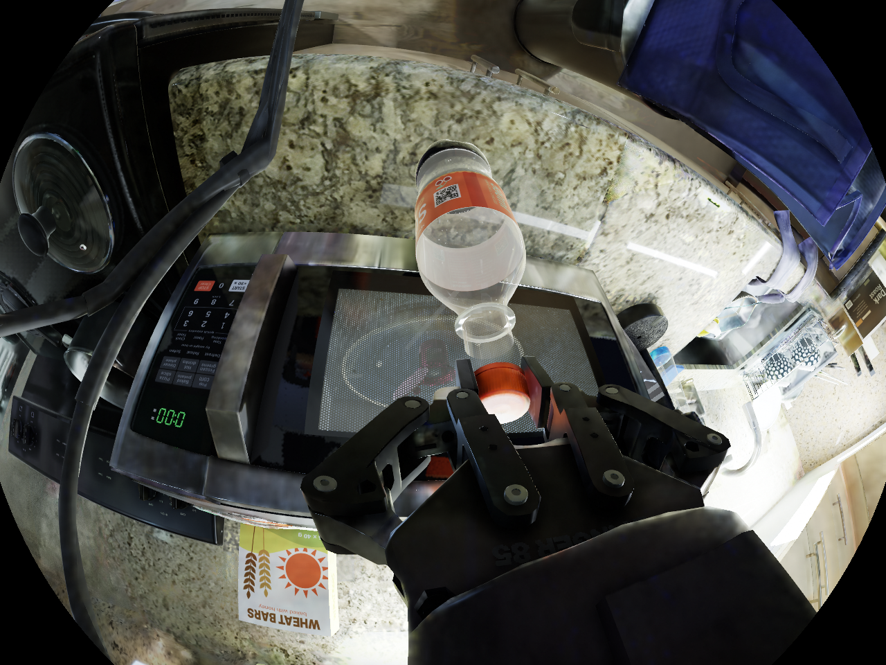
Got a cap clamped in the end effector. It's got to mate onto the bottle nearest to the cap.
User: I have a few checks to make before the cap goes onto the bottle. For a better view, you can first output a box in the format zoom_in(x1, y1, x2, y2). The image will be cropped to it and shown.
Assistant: zoom_in(400, 280, 580, 460)
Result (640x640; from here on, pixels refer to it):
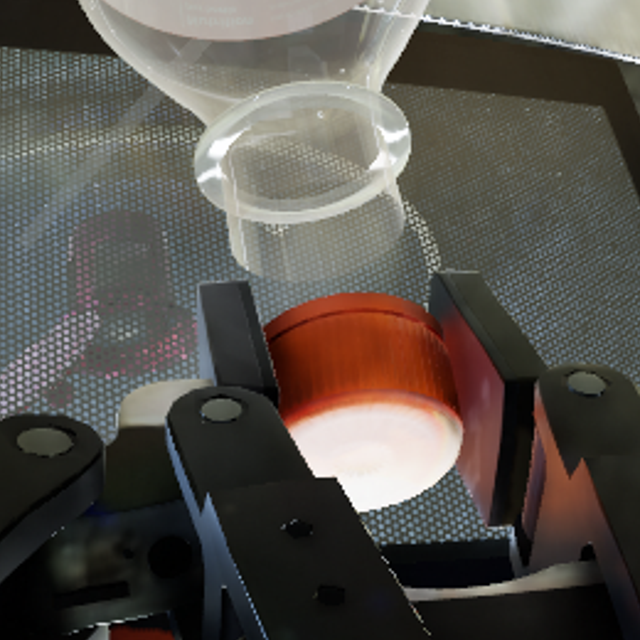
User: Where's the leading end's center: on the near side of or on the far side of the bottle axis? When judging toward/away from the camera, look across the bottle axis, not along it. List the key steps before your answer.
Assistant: Leading end at (344, 362), bottle at (304, 162)
Gap along the axis ≈ 29.2 mm
Pushed straight on, it lands at (313, 196)
Its miss has a component of 35.8 px to the far side
Scale that way ≈ 3.84 px/mm
Offset = 35.8 / 3.84 = 9.3 mm
=> Far side
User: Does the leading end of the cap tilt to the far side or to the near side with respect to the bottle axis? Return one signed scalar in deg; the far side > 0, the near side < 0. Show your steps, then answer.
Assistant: Leading end at (344, 362)
10 mm back along its center line: (353, 418)
If it were straight, that would be at (356, 425)
The difference has a component of 5.9 px to the near side
At about 2.89 px/mm, that's 5.9 / 2.89 = 2.0 mm
Its rear end leans asin(2.0 / 10) = 12° that way, so its leading end points to the far side
=> 12
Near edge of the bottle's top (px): (290, 91)
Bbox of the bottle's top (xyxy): [193, 89, 411, 225]
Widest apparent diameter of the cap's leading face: 206 px
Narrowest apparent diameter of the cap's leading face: 128 px
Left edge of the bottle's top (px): (195, 183)
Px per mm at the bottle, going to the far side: 4.0
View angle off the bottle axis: 53 degrees
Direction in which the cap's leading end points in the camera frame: [-0.01, -0.67, 0.74]
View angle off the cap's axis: 52 degrees
